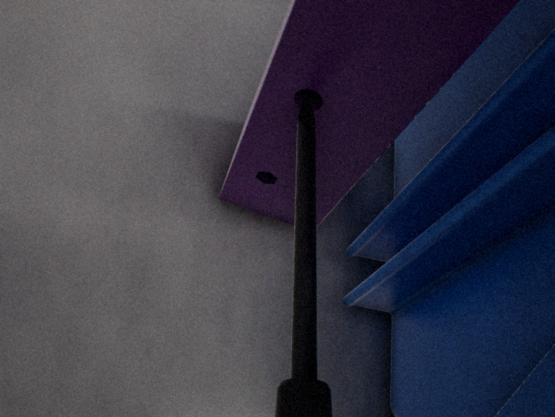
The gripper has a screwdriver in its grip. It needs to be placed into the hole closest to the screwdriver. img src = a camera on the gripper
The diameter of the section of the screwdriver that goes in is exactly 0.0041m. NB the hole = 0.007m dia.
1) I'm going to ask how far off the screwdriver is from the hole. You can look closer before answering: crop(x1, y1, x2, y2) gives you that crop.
crop(200, 70, 340, 210)
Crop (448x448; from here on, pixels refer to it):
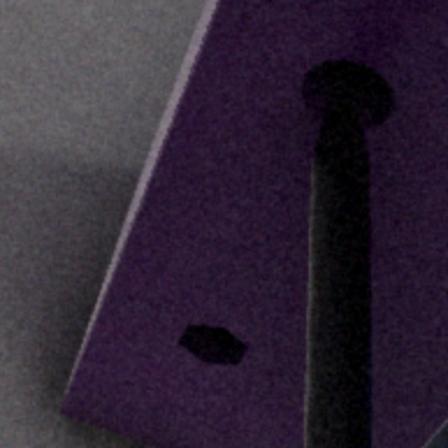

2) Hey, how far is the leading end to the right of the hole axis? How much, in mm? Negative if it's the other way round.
-0.3

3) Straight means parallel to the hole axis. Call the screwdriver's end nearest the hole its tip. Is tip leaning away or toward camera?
away

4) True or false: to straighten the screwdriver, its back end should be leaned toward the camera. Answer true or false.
false
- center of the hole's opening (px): (347, 96)
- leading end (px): (341, 104)
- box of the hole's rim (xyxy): [300, 60, 394, 129]
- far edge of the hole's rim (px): (338, 127)
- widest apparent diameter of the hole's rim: 96 px
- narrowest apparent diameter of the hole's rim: 67 px
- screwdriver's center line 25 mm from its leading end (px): (339, 370)
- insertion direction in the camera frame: [0.23, -0.84, 0.49]

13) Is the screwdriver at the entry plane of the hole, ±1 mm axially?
yes
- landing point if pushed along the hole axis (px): (343, 97)
